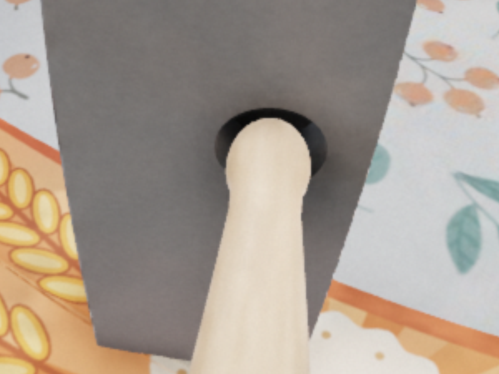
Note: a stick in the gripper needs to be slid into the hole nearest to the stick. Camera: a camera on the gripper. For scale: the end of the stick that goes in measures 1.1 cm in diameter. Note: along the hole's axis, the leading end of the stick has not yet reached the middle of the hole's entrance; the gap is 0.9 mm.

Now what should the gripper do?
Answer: Tilt the stick's back end 8 deg toward the viewer, pivoting on its leading end. Shift the stick 5.7 mm away from the viewer. Then push it straight in.
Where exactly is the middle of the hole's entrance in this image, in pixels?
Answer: (270,150)
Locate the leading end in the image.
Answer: (271,126)
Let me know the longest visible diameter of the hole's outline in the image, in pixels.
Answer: 113 px
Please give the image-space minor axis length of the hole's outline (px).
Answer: 80 px
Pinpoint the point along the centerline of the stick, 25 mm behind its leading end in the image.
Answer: (258,289)
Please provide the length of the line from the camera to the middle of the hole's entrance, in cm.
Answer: 8.9 cm
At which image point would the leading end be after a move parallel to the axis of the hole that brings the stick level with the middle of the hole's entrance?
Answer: (271,121)
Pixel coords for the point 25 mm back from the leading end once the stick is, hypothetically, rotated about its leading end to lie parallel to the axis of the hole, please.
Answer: (262,275)
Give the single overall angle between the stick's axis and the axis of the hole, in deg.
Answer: 8 deg
